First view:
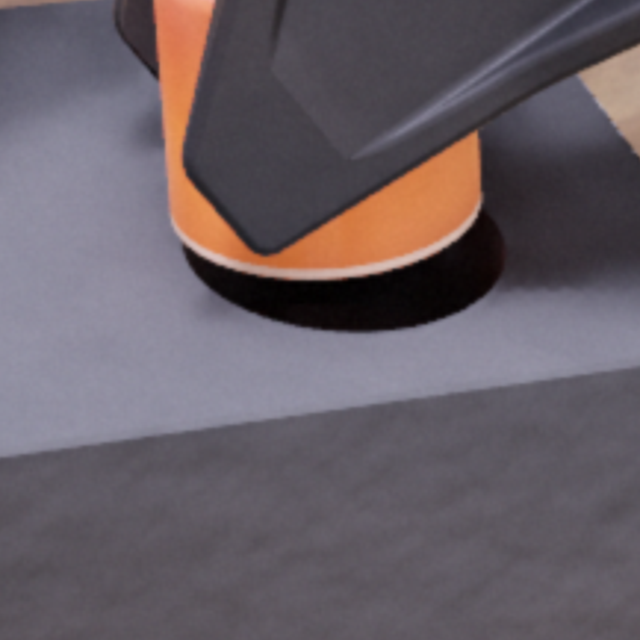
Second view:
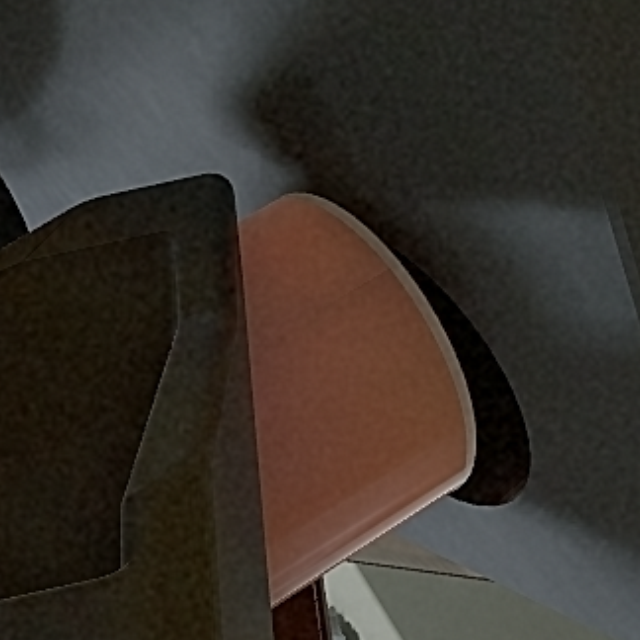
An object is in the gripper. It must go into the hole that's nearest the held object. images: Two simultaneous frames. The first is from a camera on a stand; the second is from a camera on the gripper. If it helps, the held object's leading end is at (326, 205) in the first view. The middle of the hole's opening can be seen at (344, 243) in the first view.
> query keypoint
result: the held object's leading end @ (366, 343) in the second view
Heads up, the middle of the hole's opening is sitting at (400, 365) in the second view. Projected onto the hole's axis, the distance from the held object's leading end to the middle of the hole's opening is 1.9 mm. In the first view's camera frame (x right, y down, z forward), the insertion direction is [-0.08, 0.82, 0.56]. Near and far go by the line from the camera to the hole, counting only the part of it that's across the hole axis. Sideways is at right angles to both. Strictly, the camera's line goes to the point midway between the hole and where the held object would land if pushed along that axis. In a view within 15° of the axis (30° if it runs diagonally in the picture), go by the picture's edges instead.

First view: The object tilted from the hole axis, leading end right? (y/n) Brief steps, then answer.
Leading end at (326, 205)
10 mm back along its center line: (319, 103)
If it were straight, that would be at (332, 106)
The difference has a component of 12.7 px left
At about 11.58 px/mm, that's 12.7 / 11.58 = 1.1 mm
Its rear end leans asin(1.1 / 10) = 6° that way, so its leading end points right
Answer: yes
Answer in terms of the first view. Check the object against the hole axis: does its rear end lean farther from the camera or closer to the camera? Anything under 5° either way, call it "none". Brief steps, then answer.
If it were straight, the object would be seen about 59° from end-on
It's seen about 62° from end-on
Its rear end leans 62 - 59 = 3° farther from the camera, so its leading end points closer to the camera
Answer: none
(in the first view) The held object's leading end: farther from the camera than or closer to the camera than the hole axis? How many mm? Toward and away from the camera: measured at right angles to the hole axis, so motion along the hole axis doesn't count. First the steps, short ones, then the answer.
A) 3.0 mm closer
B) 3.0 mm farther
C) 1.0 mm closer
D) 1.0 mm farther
The first view: leading end at (326, 205), hole at (344, 243)
The second view: leading end at (366, 343), hole at (400, 365)
Let g be the gap along the axis, d the offset away from the first view's camera, and s the offset to the right in the first view
s ≈ -1.8 mm
In the first view it looks 3.2 mm out along the axis: 0.85 g + 0.53 d = 3.2
In the second view it looks 1.0 mm out along the axis: 0.9 g - 0.37 d - 0.23 s = 1.0
Solving: g = 1.9 mm, d = 3.0 mm
Answer: B
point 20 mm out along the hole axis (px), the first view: (356, 43)
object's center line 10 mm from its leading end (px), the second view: (267, 404)
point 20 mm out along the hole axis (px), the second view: (220, 514)
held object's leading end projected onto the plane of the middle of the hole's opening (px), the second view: (383, 330)
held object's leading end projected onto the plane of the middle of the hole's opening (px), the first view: (325, 223)
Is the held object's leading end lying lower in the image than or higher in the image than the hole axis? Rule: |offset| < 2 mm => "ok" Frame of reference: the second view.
higher
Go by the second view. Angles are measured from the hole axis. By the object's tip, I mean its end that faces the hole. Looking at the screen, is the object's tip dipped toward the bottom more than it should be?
Yes
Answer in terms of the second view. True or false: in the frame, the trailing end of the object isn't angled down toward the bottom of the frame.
True
